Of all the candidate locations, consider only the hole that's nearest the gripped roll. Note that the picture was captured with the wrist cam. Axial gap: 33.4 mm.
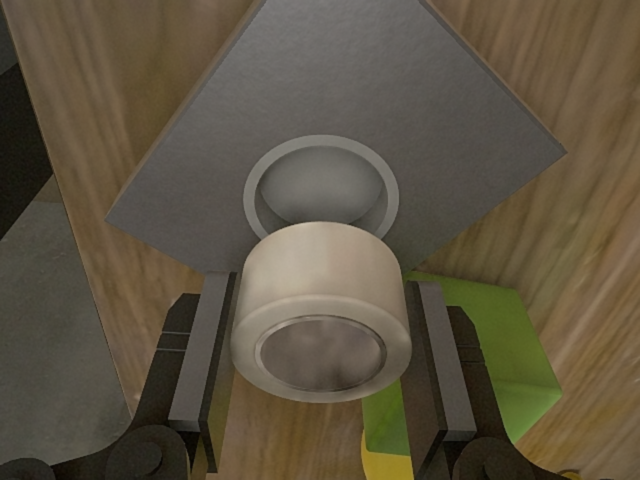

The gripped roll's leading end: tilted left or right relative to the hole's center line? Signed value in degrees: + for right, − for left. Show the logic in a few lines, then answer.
Leading end at (321, 280)
20 mm back along its center line: (320, 346)
If it were straight, that would be at (322, 343)
The difference has a component of 2.1 px left
At about 4.52 px/mm, that's 2.1 / 4.52 = 0.5 mm
Its rear end leans asin(0.5 / 20) = 1° that way, so its leading end points right
Final answer: 1
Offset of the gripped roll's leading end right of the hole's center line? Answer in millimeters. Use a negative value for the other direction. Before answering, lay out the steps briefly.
Leading end at (321, 280), hole at (321, 205)
Gap along the axis ≈ 33.4 mm
Pushed straight in, it lands at (320, 203)
Its miss has a component of 0.7 px left
Scale that way ≈ 3.26 px/mm
Offset = 0.7 / 3.26 = 0.2 mm
Final answer: -0.2
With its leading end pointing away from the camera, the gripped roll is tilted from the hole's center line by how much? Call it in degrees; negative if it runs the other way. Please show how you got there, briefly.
Leading end at (321, 280)
20 mm back along its center line: (320, 346)
If it were straight, that would be at (322, 343)
The difference has a component of 2.5 px farther from the camera
At about 2.84 px/mm, that's 2.5 / 2.84 = 0.9 mm
Its rear end leans asin(0.9 / 20) = 3° that way, so its leading end points closer to the camera
Final answer: -3
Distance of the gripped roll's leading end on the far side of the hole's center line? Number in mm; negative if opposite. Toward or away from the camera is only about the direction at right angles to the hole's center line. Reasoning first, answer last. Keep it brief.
Leading end at (321, 280), hole at (321, 205)
Gap along the axis ≈ 33.4 mm
Pushed straight in, it lands at (320, 203)
Its miss has a component of 1.6 px closer to the camera
Scale that way ≈ 2.66 px/mm
Offset = 1.6 / 2.66 = 0.6 mm
Final answer: -0.6
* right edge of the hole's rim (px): (387, 204)
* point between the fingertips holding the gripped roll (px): (321, 317)
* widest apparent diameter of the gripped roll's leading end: 158 px
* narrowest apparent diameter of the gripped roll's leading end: 108 px
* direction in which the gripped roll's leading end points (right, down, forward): [0.01, -0.67, 0.74]
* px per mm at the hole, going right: 3.3
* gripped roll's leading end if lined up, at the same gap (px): (322, 281)
